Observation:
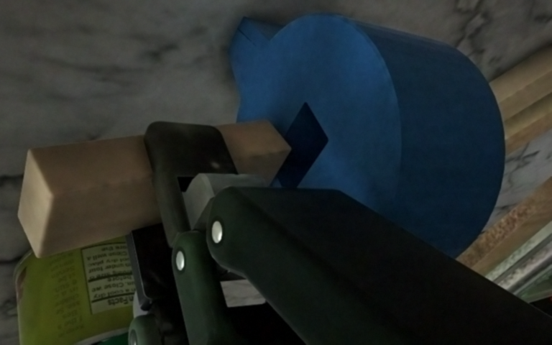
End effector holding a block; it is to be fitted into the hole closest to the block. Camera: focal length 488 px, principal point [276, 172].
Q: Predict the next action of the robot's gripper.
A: Tilt the block's rear end 10° toward the top of the picture and 11° to the far side, pivoting on its leading end. Move the block 3 mm toward the top of the picture and 14 mm to the near side. Then slide it straight in.
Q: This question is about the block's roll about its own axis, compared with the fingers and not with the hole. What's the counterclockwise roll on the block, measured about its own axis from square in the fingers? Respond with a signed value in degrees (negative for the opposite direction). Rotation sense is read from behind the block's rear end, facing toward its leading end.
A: 2
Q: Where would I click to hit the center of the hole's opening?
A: [296, 151]
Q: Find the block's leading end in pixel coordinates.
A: [265, 159]
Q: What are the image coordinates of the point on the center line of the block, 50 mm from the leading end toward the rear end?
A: [131, 186]
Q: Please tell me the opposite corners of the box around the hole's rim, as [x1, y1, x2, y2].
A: [269, 100, 329, 199]
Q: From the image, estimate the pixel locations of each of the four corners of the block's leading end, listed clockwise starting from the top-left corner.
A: [267, 118], [293, 148], [262, 198], [240, 169]
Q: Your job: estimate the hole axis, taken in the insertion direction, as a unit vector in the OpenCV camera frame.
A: [0.83, 0.01, 0.55]
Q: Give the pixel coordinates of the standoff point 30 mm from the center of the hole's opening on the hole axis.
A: [211, 147]
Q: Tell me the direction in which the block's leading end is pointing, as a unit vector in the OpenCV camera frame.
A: [0.71, -0.16, 0.68]
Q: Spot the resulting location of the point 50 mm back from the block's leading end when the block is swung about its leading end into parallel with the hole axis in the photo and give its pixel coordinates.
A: [116, 154]
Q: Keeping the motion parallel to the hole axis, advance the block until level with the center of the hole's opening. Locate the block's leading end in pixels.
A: [271, 159]
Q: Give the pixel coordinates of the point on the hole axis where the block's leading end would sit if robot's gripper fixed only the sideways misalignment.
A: [289, 151]
